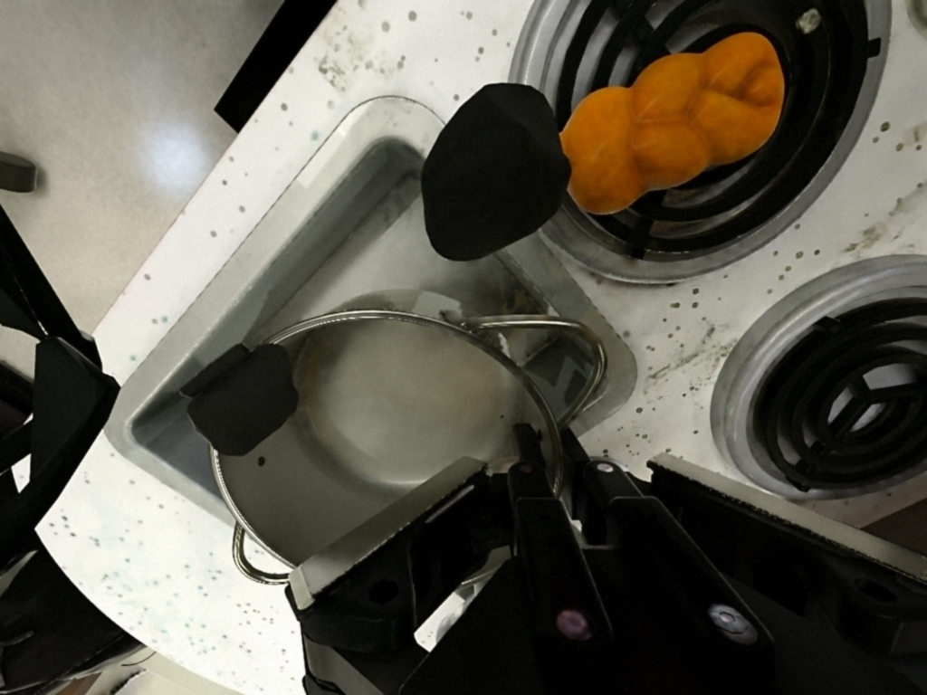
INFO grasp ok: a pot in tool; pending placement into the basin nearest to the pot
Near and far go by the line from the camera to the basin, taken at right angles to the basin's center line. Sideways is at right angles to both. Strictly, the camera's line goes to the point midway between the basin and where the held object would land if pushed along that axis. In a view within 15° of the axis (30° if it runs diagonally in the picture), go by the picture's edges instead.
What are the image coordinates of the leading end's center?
[410, 396]
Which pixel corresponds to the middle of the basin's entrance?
[357, 410]
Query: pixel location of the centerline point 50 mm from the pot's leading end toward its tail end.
[393, 459]
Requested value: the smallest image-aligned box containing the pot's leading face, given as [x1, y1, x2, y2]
[310, 298, 510, 475]
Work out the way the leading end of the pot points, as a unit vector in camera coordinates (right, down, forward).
[0.01, -0.38, 0.92]
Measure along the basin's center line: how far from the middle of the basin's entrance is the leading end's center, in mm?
2.9 mm
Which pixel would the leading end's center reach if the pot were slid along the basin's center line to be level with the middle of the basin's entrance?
[411, 393]
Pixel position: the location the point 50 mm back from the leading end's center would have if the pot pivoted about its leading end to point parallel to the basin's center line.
[392, 461]
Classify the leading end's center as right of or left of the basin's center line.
Right
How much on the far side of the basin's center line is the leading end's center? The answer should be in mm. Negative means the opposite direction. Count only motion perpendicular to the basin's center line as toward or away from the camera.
-21.7
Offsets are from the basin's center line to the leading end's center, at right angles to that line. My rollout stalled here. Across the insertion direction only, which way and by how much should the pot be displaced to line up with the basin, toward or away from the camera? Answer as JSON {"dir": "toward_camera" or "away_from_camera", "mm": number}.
{"dir": "away_from_camera", "mm": 21.7}
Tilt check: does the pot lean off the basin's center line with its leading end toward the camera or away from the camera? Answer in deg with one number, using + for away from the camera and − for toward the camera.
+1
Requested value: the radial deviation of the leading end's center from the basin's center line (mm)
31.6 mm
